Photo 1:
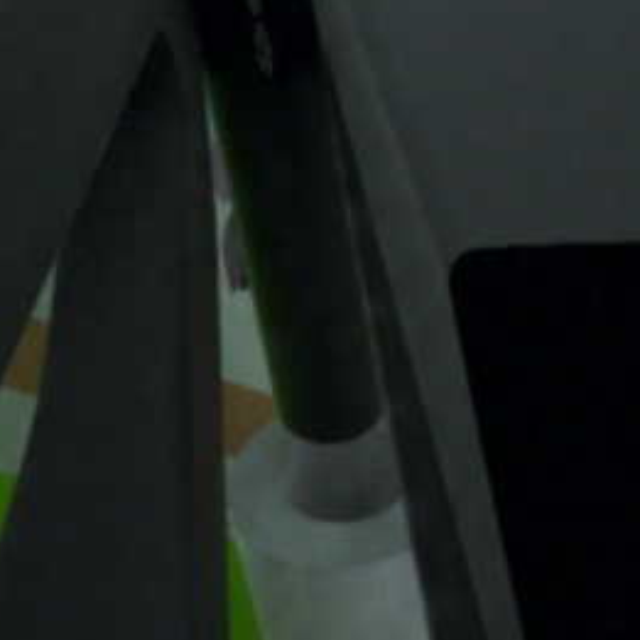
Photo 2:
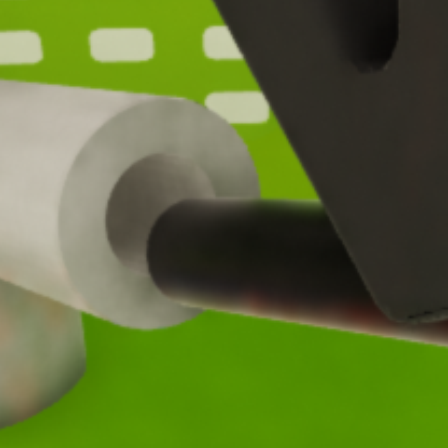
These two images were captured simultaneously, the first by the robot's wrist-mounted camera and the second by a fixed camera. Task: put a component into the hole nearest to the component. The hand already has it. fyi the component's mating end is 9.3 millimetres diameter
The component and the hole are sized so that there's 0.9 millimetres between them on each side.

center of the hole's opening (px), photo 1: (347, 472)
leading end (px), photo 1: (333, 407)
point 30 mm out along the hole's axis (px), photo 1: (281, 160)
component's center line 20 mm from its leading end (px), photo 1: (298, 216)
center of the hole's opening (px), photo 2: (161, 215)
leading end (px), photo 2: (190, 251)
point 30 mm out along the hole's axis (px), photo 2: (361, 264)
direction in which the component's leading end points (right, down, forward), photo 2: [-0.29, -0.15, 0.94]
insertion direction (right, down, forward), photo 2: [-0.32, -0.25, 0.91]
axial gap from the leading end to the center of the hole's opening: 5 mm
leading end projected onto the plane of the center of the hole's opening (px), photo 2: (163, 243)
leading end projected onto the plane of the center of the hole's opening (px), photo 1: (342, 452)
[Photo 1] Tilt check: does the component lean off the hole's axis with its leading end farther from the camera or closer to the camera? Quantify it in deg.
5.7 deg farther
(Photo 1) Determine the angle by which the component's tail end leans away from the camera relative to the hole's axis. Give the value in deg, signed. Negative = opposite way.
-5.7
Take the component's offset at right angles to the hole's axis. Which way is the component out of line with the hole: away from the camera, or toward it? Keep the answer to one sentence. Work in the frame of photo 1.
It is out of line away from the camera.
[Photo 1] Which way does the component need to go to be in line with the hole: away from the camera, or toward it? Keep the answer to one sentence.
It needs to go toward the camera.
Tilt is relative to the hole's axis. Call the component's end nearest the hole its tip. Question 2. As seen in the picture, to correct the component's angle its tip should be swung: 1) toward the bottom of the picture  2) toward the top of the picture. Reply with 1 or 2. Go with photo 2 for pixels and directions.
2
